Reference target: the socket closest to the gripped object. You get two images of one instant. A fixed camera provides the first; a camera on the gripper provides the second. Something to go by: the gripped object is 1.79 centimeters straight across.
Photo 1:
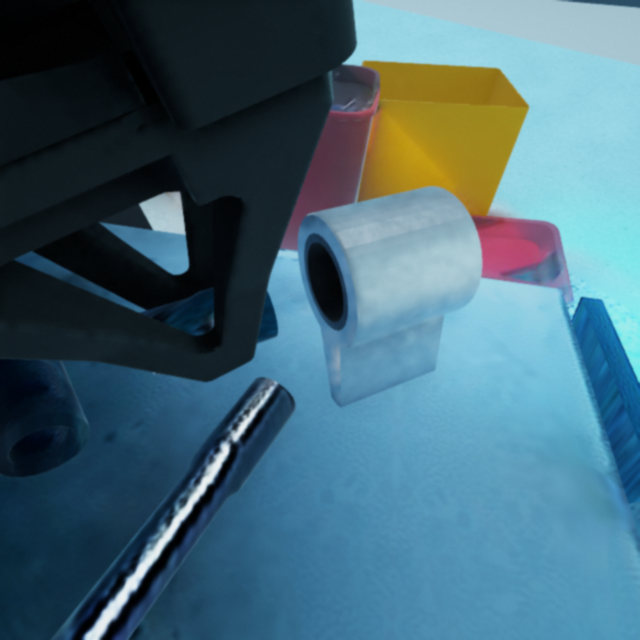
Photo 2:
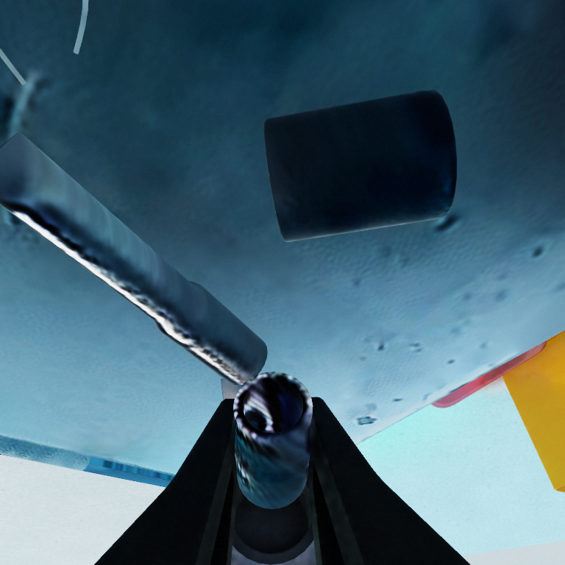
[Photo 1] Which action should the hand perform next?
It's lined up and straight, so guide it straight in.
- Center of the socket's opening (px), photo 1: (324, 282)
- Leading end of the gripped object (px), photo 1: (266, 305)
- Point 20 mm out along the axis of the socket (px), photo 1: (257, 302)
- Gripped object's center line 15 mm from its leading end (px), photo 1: (212, 323)
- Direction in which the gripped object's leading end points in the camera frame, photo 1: [0.90, -0.31, 0.30]
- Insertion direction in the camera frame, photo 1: [0.90, -0.29, 0.32]
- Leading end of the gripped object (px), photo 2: (272, 472)
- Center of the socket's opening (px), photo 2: (271, 505)
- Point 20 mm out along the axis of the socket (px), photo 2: (272, 477)
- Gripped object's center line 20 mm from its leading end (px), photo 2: (272, 433)
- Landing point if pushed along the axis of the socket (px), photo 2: (271, 497)
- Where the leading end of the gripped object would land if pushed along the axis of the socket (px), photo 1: (324, 288)
